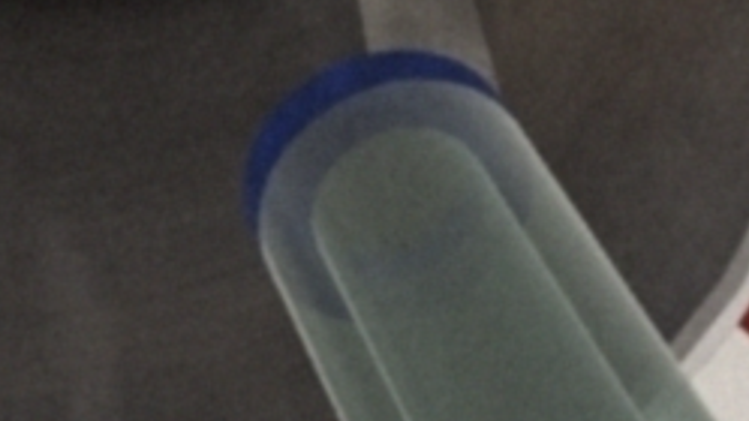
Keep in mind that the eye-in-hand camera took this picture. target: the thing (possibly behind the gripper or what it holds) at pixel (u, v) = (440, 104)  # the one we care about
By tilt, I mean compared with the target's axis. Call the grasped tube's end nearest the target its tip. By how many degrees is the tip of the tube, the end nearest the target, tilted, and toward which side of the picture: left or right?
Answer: 11° to the left
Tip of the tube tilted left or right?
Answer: Left
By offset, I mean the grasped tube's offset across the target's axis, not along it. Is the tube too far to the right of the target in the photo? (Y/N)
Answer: N
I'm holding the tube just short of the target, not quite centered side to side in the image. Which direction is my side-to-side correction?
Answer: Rightward.
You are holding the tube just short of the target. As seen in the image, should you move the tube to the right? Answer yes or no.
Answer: Yes
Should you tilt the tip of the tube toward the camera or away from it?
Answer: away
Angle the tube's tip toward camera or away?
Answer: away
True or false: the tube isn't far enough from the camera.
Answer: False
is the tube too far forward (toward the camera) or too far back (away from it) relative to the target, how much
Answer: too far back, 1.0 mm
